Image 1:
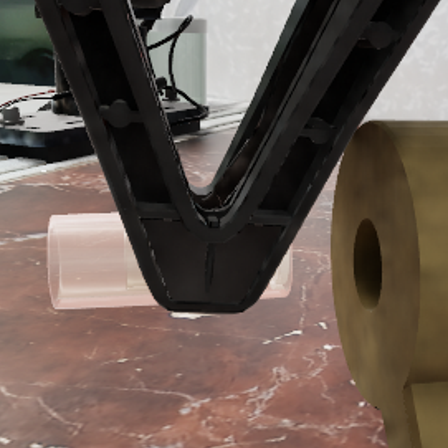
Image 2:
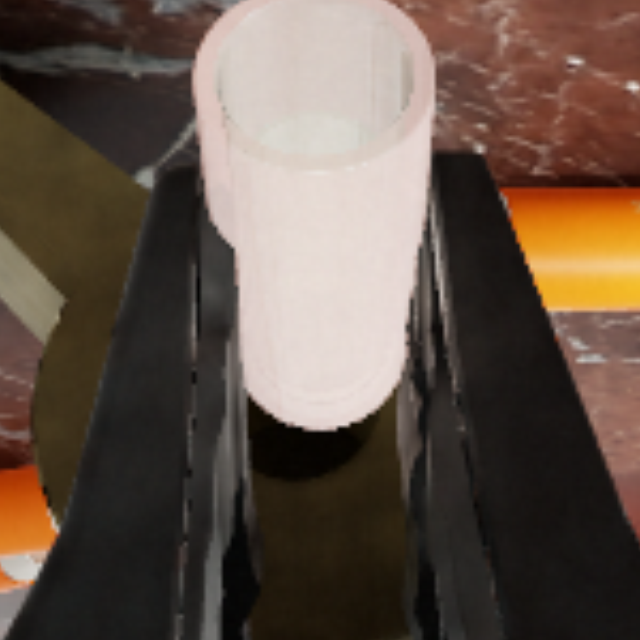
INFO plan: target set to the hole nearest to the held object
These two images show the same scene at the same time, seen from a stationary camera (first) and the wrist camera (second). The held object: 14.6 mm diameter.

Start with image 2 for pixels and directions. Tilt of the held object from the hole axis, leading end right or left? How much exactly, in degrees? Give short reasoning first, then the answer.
Leading end at (319, 347)
30 mm back along its center line: (315, 128)
If it were straight, that would be at (310, 130)
The difference has a component of 5.3 px right
At about 16.17 px/mm, that's 5.3 / 16.17 = 0.3 mm
Its back end leans asin(0.3 / 30) = 1° that way, so its leading end points left
Final answer: 1° left

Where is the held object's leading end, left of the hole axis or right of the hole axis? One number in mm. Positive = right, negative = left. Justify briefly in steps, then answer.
Leading end at (319, 347), hole at (294, 398)
Gap along the axis ≈ 13.3 mm
Pushed straight in, it lands at (322, 415)
Its miss has a component of 27.3 px right
Scale that way ≈ 11.5 px/mm
Offset = 27.3 / 11.5 = 2.4 mm
Final answer: 2.4

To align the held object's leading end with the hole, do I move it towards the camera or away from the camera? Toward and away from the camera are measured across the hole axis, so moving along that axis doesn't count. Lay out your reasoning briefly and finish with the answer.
Image 2: leading end at (319, 347), hole at (294, 398)
Image 1: leading end at (284, 253), hole at (366, 265)
Let g be the gap along the axis, d the offset away from image 2's camera, and s the offset to the right in image 2
s ≈ 2.4 mm
In image 2 it looks 3.9 mm out along the axis: 0.42 g + 0.91 d - 0.02 s = 3.9
In image 1 it looks 13.2 mm out along the axis: 0.95 g + 0.09 d + 0.29 s = 13.2
Solving: g = 13.3 mm, d = -1.8 mm
Final answer: Away
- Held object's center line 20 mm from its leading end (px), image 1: (159, 258)
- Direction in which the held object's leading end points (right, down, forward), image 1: [0.98, -0.03, 0.20]
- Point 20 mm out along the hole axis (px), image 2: (285, 289)
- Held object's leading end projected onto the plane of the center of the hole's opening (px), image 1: (363, 251)

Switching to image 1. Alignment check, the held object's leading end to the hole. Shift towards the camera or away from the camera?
Towards

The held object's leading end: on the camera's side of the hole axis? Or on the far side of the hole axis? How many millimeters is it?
1.8 mm to the far side
